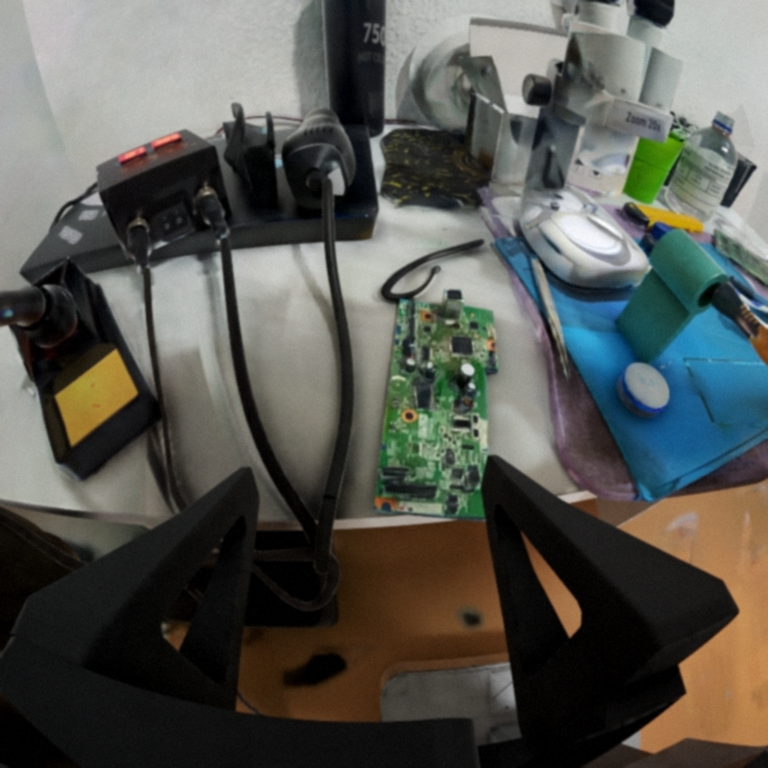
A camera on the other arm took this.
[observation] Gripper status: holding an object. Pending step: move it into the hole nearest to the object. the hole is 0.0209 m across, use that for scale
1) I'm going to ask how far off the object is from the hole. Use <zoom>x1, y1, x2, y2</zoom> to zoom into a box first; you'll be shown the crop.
<zoom>638, 240, 768, 370</zoom>
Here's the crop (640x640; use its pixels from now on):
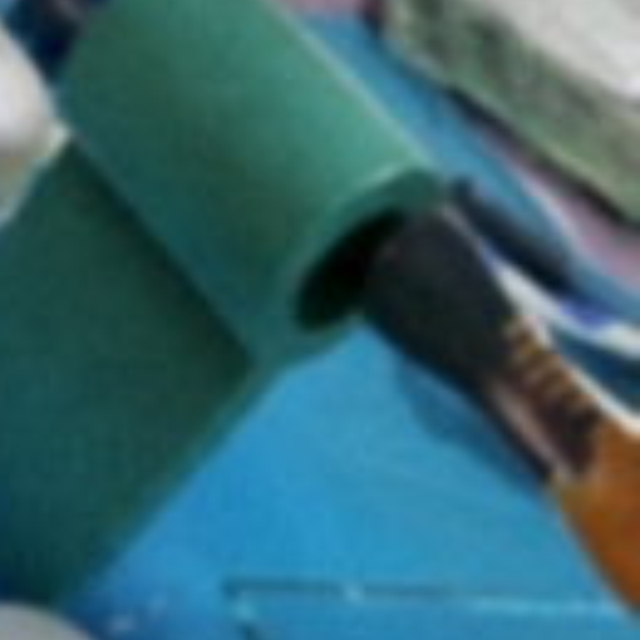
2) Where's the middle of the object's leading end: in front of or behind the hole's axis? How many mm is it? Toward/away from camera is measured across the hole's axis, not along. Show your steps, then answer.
Leading end at (396, 256), hole at (353, 271)
Gap along the axis ≈ 4.6 mm
Pushed straight in, it lands at (372, 228)
Its miss has a component of 15.4 px toward the viewer
Scale that way ≈ 3.1 px/mm
Offset = 15.4 / 3.1 = 5.0 mm
Answer: 5.0 mm in front
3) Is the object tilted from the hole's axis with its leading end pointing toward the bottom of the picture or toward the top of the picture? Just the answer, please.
Down
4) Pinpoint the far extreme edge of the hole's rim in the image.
(373, 294)
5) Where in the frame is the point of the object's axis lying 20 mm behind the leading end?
(506, 373)
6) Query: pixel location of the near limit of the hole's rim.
(330, 246)
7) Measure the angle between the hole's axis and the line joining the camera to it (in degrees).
68
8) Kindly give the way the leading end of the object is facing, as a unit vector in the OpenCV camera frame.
[-0.23, -0.75, 0.62]
